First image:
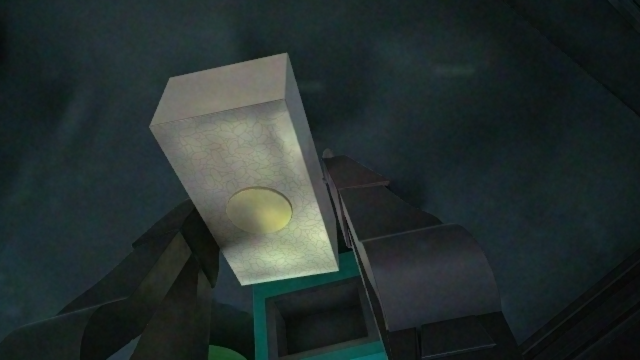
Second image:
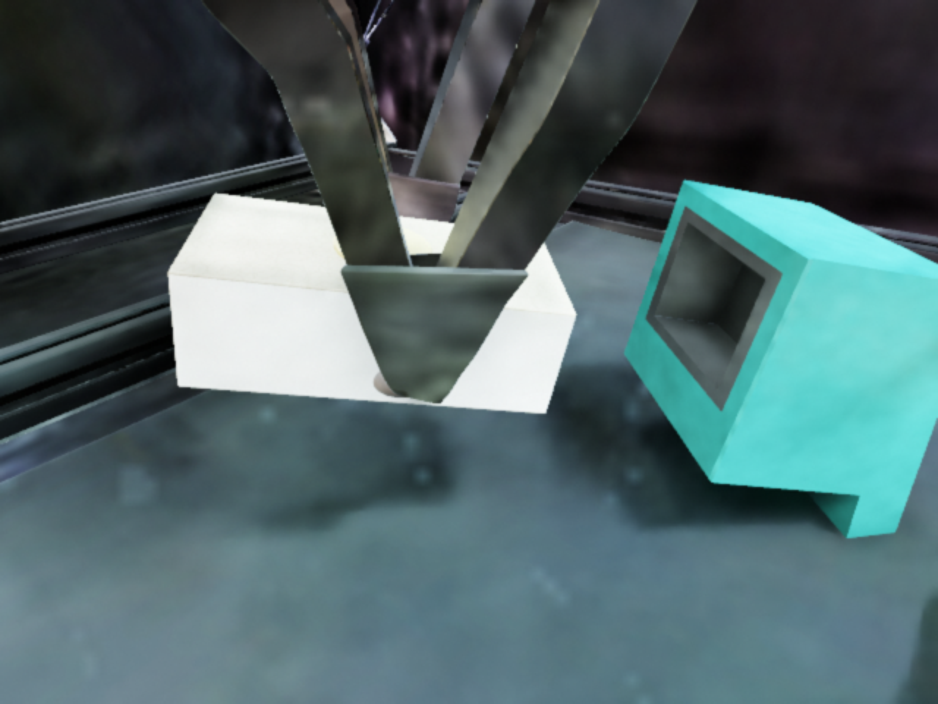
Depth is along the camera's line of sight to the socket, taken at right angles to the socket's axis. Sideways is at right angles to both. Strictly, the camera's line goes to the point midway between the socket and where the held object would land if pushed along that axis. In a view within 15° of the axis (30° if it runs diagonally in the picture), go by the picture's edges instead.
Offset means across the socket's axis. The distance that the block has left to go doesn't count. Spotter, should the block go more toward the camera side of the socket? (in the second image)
Yes
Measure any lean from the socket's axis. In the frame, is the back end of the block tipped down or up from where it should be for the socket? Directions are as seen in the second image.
down
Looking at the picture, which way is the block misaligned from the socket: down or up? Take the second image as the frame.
Down
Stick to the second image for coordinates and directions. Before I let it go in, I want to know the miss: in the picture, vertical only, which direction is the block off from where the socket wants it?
Down
